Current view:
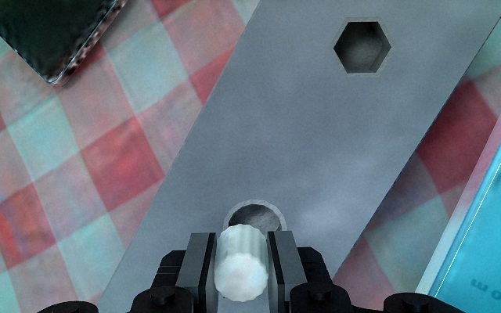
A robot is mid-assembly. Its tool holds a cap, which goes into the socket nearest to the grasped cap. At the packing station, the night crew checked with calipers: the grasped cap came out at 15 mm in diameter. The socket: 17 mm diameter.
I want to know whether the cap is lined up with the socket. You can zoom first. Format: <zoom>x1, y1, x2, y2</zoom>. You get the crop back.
<zoom>180, 180, 300, 300</zoom>
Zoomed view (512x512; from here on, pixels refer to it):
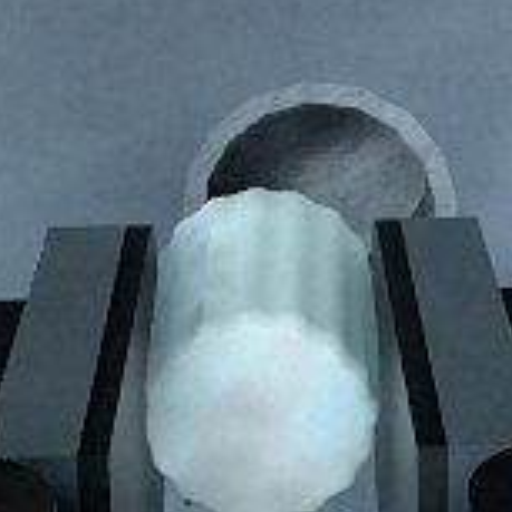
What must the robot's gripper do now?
Swing the cap's back end 4° nearer to the camera, pivoting on its leading end. Shift the cap 3.7 mm to the right. Then push it straight in.
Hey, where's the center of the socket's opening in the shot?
(319, 212)
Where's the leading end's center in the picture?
(264, 284)
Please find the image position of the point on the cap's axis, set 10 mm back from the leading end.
(262, 355)
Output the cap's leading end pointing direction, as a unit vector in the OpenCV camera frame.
[0.00, -0.30, 0.95]
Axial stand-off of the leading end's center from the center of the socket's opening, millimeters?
14.3 mm
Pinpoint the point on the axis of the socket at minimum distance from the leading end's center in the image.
(318, 289)
